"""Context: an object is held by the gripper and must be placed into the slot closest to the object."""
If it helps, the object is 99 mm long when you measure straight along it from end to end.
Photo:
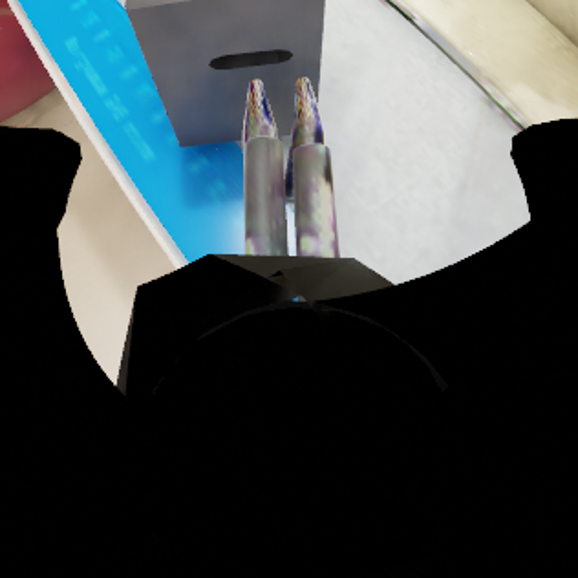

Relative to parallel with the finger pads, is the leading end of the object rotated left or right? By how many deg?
2° left
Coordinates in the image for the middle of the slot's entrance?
[250, 59]
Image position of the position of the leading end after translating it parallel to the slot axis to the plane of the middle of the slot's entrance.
[276, 56]
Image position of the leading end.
[279, 79]
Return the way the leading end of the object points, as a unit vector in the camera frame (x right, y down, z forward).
[-0.06, -0.94, 0.33]
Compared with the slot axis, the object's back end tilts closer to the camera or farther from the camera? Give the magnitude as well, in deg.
1° closer
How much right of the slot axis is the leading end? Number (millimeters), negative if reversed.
5.6
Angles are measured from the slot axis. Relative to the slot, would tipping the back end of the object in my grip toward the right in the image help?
Yes
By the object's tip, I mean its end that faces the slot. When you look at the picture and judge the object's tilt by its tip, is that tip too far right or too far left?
The tip is too far right.
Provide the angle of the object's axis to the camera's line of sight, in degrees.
53
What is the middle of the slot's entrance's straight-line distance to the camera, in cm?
11.7 cm
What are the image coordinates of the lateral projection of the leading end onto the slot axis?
[252, 82]
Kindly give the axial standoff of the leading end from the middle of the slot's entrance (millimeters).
6.0
